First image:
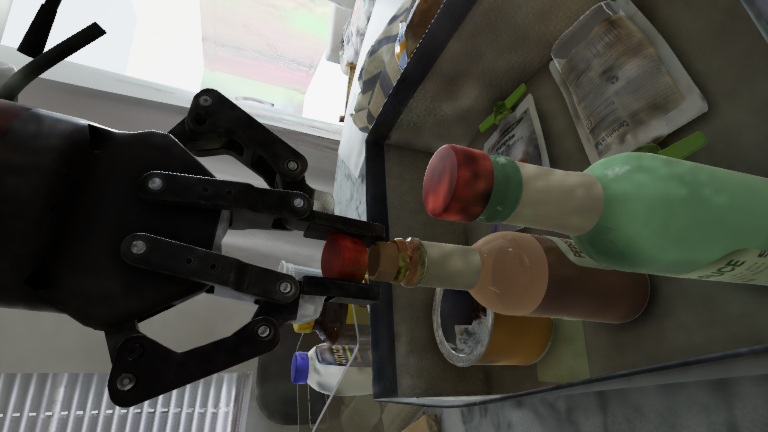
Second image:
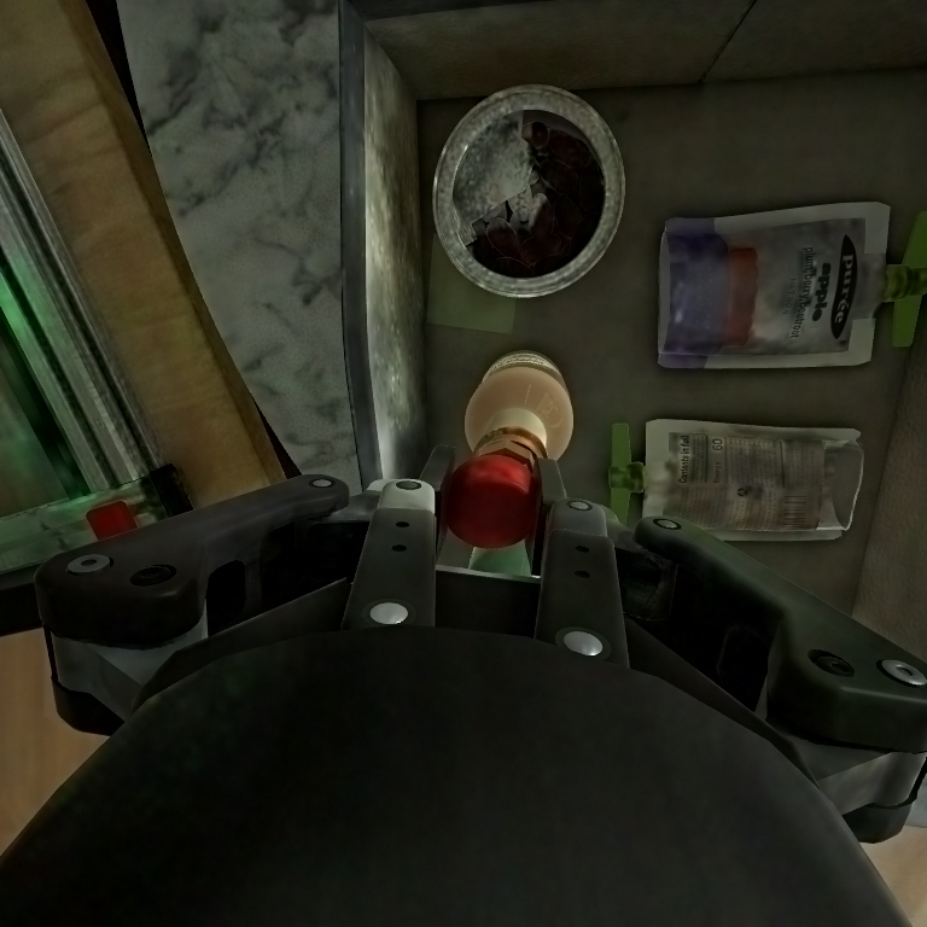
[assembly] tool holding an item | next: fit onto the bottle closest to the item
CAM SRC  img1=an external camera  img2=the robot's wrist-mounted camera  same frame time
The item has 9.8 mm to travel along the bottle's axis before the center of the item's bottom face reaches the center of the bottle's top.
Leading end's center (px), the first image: x=354, y=263
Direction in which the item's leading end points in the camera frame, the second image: [0.13, -0.51, 0.85]
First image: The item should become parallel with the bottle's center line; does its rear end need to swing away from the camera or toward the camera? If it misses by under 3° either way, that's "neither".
Away
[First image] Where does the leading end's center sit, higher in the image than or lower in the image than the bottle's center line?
Lower
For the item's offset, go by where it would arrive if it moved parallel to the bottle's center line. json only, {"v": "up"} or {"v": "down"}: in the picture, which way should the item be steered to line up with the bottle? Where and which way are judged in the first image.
{"v": "up"}
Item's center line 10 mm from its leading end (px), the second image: x=488, y=510
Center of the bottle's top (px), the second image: x=502, y=481
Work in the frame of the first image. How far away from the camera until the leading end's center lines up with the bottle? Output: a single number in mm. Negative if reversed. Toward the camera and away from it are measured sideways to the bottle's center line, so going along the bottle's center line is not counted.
0.4
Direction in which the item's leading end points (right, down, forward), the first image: [0.81, 0.23, 0.54]
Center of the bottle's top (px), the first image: x=373, y=260
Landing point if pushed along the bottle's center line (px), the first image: x=373, y=265
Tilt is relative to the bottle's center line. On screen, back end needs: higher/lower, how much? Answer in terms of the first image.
Lower, 5°
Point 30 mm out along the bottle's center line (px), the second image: x=494, y=519
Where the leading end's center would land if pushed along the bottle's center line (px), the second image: x=494, y=479
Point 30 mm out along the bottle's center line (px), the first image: x=315, y=254
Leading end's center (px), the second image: x=491, y=490
